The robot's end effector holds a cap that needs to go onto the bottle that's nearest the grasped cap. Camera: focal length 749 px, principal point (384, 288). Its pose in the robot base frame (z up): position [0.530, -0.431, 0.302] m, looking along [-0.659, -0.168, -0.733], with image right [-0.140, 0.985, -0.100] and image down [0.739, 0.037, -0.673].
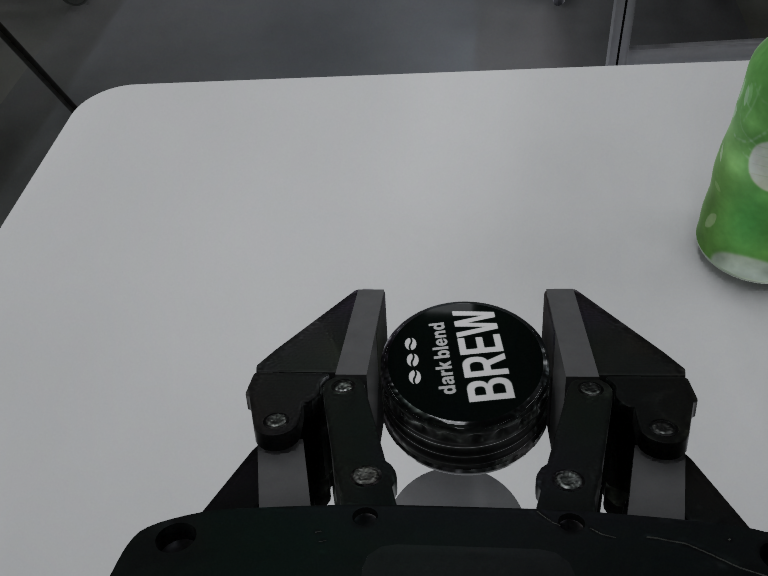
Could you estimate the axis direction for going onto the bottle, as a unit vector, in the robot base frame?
[0.00, 0.00, -1.00]

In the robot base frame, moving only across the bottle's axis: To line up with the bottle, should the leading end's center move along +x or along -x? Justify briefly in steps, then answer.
Move right ≈ -3.5 mm, along [-0.12, 0.99, 0.00]
Move farther from the camera ≈ -19.5 mm, along [-0.99, -0.12, 0.00]
x: -3.5 × -0.12 + -19.5 × -0.99 = 19.7 mm
So: +x

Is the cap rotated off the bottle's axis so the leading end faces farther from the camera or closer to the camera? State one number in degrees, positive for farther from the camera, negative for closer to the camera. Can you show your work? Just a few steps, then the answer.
Leading end at (464, 407)
10 mm back along its center line: (464, 380)
If it were straight, that would be at (463, 383)
The difference has a component of 2.5 px farther from the camera
At about 3.67 px/mm, that's 2.5 / 3.67 = 0.7 mm
Its top leans asin(0.7 / 10) = 4° that way, so its leading end points closer to the camera
So: -4

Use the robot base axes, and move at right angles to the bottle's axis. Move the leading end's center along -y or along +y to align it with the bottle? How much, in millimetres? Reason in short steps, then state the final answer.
Move right ≈ -3.5 mm, along [-0.12, 0.99, 0.00]
Move farther from the camera ≈ -19.5 mm, along [-0.99, -0.12, 0.00]
y: -3.5 × 0.99 + -19.5 × -0.12 = -1.1 mm
So: -y, 1.1 mm

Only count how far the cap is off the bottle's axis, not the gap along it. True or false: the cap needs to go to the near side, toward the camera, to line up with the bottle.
True

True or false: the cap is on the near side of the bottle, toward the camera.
False
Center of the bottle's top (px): (455, 530)
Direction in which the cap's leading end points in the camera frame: [0.08, 0.72, 0.69]
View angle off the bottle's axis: 25°
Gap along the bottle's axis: 22.7 mm
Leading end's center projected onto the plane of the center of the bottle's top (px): (466, 457)
